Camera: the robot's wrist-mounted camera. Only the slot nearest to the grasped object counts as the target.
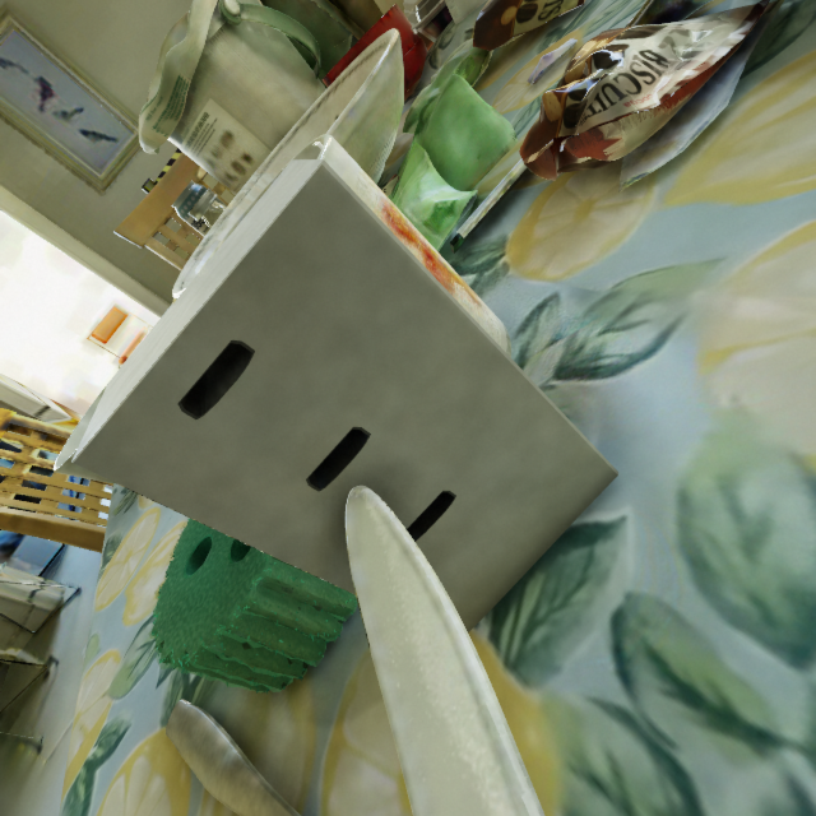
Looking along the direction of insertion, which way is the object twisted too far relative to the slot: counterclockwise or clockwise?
clockwise

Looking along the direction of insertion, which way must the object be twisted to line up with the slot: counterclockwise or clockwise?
counterclockwise

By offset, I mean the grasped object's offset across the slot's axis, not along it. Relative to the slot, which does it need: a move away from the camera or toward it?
toward

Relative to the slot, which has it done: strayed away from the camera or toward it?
away
